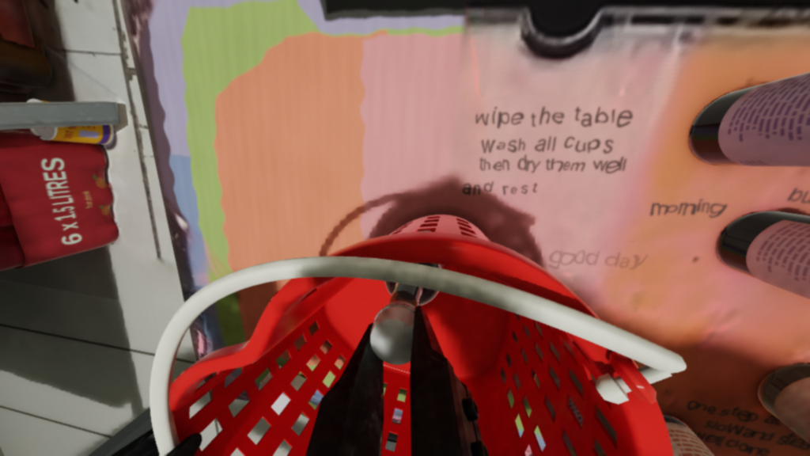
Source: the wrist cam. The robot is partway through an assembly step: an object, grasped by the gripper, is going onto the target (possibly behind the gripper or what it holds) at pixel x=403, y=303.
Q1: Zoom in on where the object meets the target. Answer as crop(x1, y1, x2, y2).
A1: crop(350, 280, 450, 380)
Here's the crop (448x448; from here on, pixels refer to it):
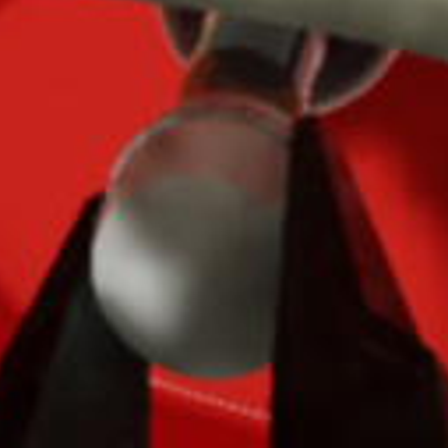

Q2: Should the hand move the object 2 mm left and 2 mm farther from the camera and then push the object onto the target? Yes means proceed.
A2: No. That move goes the wrong way. Swing the object's back end 5° farther from the camera, pivoting on its leading end. Shift the object 2 mm left and 2 mm closer to the camera. Then slide it straight on.

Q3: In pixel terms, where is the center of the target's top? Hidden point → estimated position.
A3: (239, 105)

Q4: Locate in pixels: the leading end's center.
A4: (230, 187)

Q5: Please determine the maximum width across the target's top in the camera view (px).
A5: 129 px

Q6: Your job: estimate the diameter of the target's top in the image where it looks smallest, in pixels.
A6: 110 px

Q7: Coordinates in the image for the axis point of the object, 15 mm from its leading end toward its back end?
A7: (199, 279)

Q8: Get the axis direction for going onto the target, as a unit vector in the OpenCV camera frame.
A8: [0.19, -0.25, 0.95]

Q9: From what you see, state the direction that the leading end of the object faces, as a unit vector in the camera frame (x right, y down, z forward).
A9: [0.17, -0.17, 0.97]

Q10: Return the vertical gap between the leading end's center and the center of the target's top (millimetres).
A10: 11 mm

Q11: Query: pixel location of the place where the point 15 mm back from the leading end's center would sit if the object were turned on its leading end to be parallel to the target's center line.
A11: (196, 291)

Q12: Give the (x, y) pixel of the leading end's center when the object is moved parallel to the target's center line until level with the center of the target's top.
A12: (249, 126)

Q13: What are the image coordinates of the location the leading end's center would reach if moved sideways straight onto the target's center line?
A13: (219, 163)
